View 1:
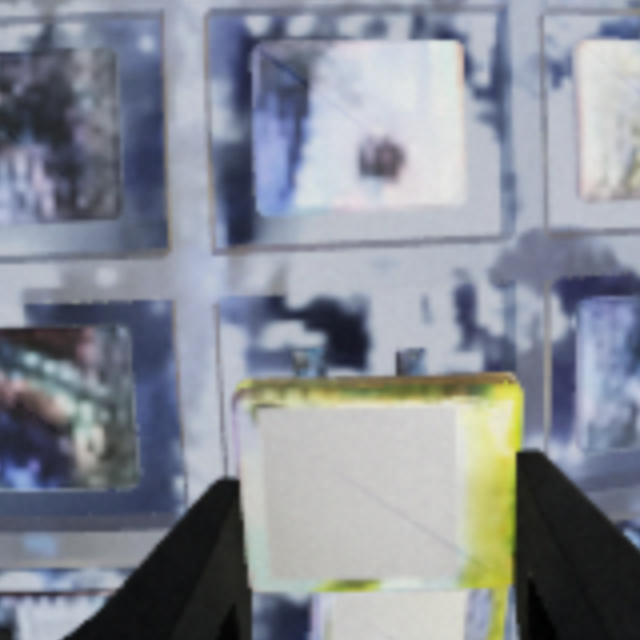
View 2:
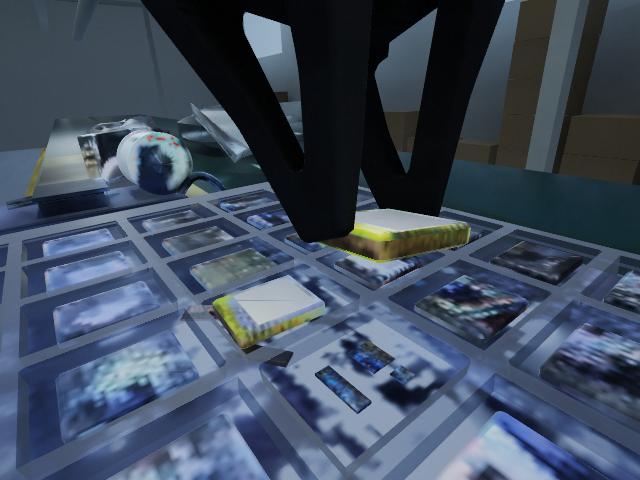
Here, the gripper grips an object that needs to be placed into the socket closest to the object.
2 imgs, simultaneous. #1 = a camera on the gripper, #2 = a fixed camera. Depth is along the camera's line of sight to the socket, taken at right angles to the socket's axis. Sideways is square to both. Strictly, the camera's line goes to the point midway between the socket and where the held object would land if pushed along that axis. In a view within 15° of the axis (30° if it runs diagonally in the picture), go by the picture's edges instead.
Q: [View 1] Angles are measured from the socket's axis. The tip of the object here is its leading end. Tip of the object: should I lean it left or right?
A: Left.
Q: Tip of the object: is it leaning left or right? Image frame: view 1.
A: Right.
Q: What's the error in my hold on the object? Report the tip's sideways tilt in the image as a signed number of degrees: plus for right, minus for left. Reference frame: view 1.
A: 10.9°
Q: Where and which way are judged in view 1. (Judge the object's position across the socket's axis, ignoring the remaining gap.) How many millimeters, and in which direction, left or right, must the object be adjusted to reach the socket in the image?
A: 4 mm, right
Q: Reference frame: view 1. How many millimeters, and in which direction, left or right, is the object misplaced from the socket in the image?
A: 4 mm, left
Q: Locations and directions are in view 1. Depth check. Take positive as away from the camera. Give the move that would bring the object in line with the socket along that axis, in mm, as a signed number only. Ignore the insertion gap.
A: +3
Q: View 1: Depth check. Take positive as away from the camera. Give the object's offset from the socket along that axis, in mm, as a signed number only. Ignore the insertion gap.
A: -3
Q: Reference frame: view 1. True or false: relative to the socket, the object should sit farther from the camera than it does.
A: True
